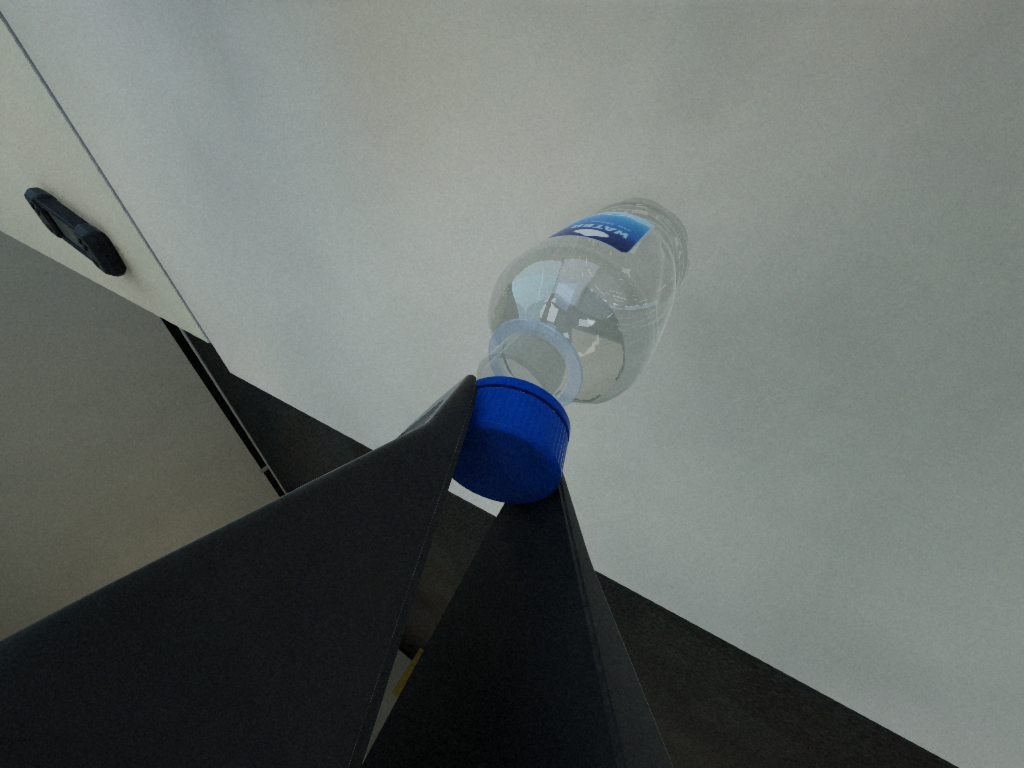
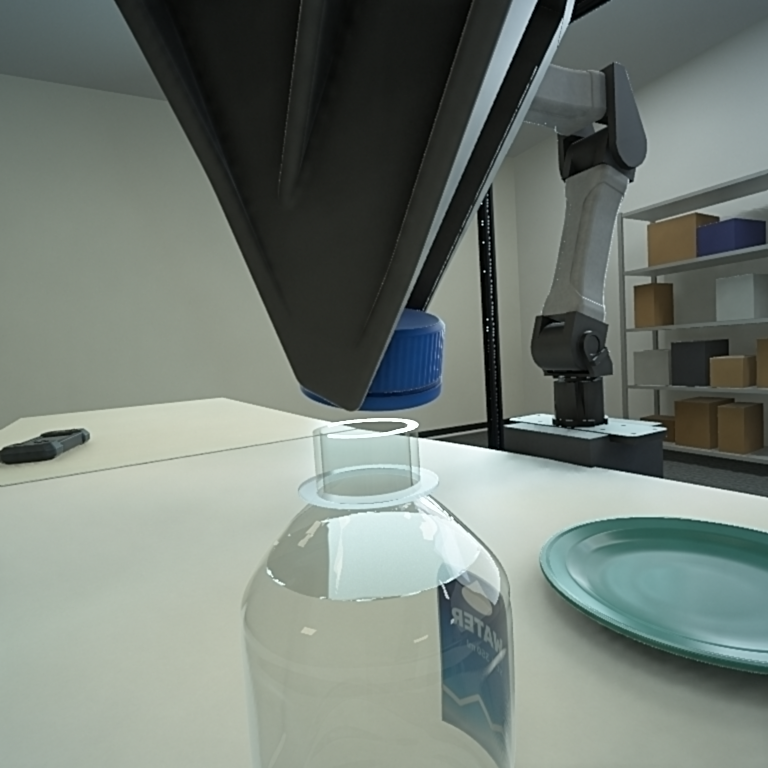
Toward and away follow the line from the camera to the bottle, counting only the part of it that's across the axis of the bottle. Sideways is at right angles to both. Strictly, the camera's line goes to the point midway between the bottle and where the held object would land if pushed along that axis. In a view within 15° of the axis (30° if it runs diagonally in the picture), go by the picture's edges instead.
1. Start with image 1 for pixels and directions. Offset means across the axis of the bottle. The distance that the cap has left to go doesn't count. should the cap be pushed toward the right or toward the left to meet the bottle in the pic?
toward the left
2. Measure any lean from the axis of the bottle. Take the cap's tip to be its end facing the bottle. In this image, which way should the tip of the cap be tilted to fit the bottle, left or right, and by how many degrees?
Right, 15 degrees
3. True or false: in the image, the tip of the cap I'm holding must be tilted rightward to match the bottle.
True
